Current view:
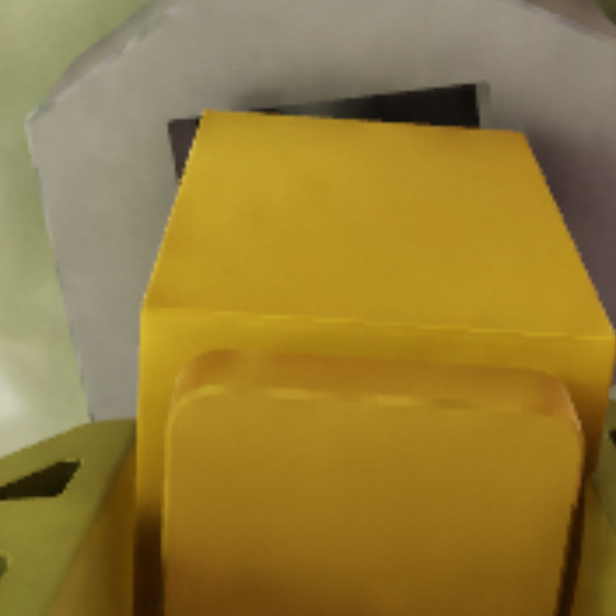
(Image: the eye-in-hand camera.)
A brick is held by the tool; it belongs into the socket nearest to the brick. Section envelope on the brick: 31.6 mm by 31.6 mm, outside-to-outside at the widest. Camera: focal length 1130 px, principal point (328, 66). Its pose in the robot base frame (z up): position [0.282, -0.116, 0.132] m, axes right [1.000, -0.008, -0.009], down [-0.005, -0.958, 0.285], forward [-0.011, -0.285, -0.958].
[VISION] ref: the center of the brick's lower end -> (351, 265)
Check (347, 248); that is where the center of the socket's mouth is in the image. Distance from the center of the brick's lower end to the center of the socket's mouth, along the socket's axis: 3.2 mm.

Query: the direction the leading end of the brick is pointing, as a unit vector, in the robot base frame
[-0.01, 0.02, -1.00]
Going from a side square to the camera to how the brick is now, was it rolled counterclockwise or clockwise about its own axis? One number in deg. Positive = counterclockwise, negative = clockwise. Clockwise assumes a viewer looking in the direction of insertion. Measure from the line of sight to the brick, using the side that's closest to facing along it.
-6.6
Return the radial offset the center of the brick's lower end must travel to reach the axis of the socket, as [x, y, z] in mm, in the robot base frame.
[-0.4, 0.3, 0.0]
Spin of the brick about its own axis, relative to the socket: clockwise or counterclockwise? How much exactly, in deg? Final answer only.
clockwise, 11.8 degrees
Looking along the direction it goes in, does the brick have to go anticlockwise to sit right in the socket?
Yes
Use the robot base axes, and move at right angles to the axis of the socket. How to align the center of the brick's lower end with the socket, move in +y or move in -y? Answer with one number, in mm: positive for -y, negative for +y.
0
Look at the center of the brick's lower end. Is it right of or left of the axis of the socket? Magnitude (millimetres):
0 mm
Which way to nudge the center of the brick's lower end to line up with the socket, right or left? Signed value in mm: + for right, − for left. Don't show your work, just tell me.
0
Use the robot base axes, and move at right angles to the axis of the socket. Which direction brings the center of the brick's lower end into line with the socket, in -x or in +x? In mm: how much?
0 mm
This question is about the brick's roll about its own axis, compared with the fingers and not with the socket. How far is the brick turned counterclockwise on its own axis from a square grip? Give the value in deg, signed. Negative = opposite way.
-7.3
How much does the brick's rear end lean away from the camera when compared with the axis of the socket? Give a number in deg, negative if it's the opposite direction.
1.0
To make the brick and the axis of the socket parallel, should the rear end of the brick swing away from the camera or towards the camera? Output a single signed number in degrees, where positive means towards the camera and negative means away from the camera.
1.0
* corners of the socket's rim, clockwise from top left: (166, 120), (489, 81), (517, 368), (217, 401)
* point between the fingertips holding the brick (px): (346, 456)
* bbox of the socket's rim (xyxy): [166, 81, 517, 401]
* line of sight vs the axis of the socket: 25.7 degrees
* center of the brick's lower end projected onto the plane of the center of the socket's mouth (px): (351, 251)
